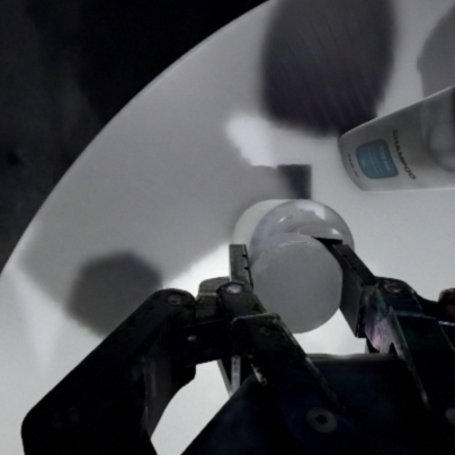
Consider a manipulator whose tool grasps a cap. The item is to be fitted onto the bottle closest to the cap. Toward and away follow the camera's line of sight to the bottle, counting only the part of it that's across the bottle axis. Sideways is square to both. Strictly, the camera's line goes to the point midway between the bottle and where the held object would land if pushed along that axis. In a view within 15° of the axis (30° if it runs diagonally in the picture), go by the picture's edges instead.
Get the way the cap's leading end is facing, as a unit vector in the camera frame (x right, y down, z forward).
[-0.02, -0.23, 0.97]

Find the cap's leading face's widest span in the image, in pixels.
84

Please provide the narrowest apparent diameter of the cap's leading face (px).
78

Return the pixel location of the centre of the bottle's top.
(318, 260)

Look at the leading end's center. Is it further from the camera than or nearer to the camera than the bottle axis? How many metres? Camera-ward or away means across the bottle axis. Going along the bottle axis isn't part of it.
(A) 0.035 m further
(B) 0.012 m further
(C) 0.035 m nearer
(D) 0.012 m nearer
D

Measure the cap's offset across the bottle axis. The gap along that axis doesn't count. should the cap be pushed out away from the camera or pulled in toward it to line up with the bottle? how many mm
pushed out away from the camera, 12 mm

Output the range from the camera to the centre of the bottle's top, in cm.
18.4 cm

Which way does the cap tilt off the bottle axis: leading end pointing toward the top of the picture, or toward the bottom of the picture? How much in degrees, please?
13 deg up

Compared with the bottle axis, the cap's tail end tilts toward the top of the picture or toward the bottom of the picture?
Down

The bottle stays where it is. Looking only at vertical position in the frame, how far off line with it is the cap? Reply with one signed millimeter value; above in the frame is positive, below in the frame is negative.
-11 mm

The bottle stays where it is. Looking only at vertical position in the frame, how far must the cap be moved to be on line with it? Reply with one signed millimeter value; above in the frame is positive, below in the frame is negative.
+11 mm

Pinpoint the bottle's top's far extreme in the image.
(348, 277)

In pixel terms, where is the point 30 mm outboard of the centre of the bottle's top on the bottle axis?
(346, 272)

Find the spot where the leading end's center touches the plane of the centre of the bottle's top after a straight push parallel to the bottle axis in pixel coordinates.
(283, 270)

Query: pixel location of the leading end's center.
(287, 272)

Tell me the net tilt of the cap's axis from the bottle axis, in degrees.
13
